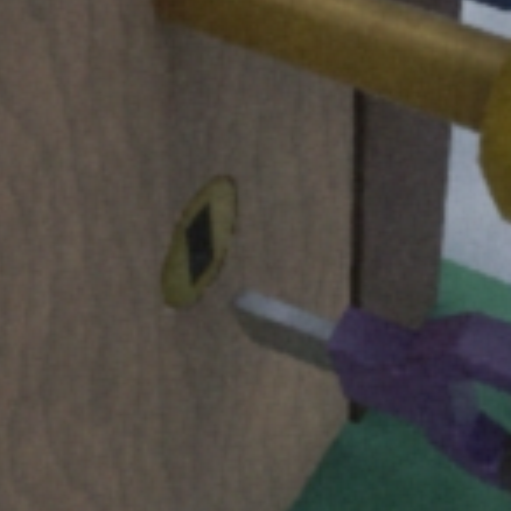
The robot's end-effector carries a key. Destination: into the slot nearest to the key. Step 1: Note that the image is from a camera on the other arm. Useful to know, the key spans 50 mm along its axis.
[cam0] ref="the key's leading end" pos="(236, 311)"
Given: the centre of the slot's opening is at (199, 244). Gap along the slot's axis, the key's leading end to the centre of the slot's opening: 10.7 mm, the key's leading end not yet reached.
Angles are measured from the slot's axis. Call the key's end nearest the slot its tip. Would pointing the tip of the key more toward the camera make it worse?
No

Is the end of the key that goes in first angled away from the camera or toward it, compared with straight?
away

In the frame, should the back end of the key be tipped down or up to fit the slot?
down

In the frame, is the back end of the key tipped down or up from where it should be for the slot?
up

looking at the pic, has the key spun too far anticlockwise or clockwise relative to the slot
anticlockwise

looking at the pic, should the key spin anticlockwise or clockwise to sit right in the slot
clockwise

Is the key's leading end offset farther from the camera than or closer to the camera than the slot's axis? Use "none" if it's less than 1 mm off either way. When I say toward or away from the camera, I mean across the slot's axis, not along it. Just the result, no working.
closer

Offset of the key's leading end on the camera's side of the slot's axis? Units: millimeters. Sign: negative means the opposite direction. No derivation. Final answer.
7

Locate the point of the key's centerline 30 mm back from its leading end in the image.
(456, 394)

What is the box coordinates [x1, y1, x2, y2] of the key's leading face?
[224, 286, 247, 334]

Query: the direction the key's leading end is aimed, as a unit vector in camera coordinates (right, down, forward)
[-0.88, -0.33, 0.35]

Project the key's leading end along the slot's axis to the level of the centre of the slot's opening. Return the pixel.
(162, 279)
